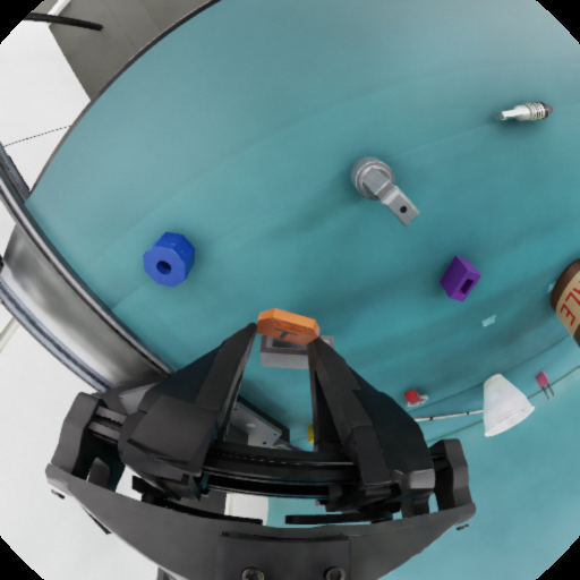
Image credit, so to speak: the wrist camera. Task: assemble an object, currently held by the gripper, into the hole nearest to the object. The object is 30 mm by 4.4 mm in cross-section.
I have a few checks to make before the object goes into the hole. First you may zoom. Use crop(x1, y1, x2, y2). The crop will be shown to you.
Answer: crop(220, 260, 370, 410)
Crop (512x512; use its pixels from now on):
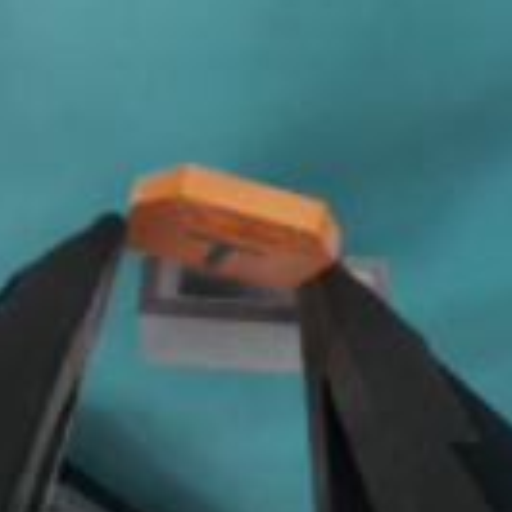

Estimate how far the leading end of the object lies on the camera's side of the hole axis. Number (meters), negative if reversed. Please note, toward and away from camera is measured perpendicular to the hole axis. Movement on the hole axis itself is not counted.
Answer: -0.001

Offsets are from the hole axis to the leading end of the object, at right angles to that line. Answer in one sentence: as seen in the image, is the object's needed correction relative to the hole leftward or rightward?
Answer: Its needed correction is rightward.

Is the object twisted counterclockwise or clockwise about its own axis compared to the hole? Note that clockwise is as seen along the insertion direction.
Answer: Clockwise

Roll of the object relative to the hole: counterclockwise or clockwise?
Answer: Clockwise

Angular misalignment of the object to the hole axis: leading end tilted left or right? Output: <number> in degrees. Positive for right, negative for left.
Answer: -6.4

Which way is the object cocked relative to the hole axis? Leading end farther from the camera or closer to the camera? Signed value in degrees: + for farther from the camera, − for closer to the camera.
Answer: 6.8

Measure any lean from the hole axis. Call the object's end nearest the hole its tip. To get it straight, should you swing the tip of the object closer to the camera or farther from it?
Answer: closer

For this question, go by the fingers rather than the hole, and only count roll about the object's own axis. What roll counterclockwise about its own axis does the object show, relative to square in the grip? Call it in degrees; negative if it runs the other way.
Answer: -6.7
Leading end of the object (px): (207, 258)
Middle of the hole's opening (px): (266, 285)
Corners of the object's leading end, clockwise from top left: (128, 222), (291, 269), (285, 293), (121, 246)
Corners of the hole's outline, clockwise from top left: (180, 264), (351, 274), (351, 305), (178, 295)
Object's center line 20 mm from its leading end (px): (222, 238)
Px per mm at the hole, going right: 5.5
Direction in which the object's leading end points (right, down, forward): [-0.15, 0.32, 0.93]
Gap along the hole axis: 0.005 m
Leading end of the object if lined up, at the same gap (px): (268, 278)
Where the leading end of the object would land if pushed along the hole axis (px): (206, 266)
